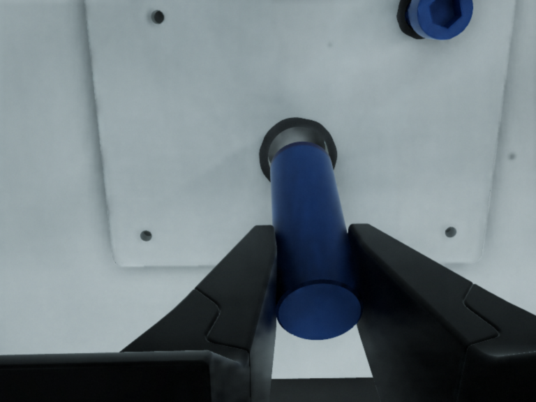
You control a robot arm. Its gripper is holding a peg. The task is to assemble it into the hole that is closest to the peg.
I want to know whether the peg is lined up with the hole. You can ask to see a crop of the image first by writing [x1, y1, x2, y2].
[150, 70, 440, 360]
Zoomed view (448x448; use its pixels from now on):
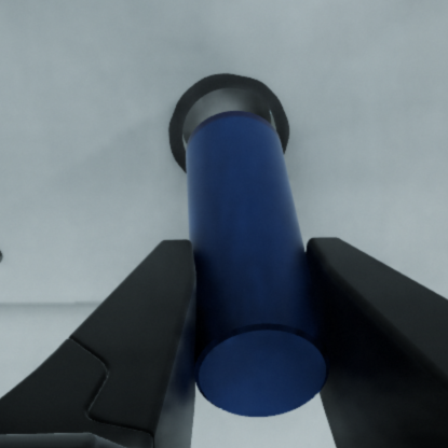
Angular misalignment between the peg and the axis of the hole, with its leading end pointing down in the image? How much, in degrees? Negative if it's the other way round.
-17
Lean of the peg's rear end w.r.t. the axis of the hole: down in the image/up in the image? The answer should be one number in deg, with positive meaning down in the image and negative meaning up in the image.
+17
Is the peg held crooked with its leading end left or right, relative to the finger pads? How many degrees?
right, 1°
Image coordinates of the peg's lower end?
(233, 150)
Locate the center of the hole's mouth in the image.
(229, 134)
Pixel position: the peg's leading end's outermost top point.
(235, 108)
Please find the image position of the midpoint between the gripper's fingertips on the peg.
(238, 275)
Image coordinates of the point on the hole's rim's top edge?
(230, 87)
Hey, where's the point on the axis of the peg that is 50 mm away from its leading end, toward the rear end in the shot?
(262, 374)
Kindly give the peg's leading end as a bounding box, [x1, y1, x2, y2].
[185, 109, 280, 189]
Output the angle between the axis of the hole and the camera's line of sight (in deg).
14°
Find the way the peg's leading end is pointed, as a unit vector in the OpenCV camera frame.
[-0.02, -0.58, 0.81]
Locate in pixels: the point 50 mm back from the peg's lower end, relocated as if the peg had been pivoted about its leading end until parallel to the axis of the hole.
(266, 266)
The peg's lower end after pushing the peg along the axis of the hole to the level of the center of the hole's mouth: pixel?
(228, 134)
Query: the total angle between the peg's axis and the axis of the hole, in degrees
17°
